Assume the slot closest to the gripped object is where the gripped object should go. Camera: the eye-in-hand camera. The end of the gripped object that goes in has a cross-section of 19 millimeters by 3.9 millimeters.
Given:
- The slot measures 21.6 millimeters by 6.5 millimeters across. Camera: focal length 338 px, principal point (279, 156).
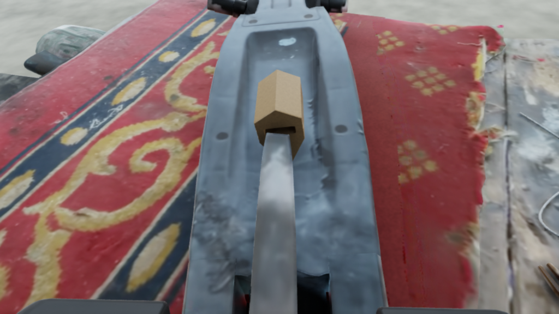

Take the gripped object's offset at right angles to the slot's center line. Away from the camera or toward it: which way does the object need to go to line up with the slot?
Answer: away
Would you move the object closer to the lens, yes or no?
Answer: No
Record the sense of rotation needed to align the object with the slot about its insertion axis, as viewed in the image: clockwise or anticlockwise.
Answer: anticlockwise
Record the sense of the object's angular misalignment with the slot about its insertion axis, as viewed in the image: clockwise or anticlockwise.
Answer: clockwise
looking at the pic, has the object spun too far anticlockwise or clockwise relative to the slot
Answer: clockwise
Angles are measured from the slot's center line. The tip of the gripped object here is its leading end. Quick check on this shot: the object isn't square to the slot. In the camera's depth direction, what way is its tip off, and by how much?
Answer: Toward the camera, 5.3°
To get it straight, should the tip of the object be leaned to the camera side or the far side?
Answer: Lean it 5.3° to the far side.
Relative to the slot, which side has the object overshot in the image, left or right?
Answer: Left
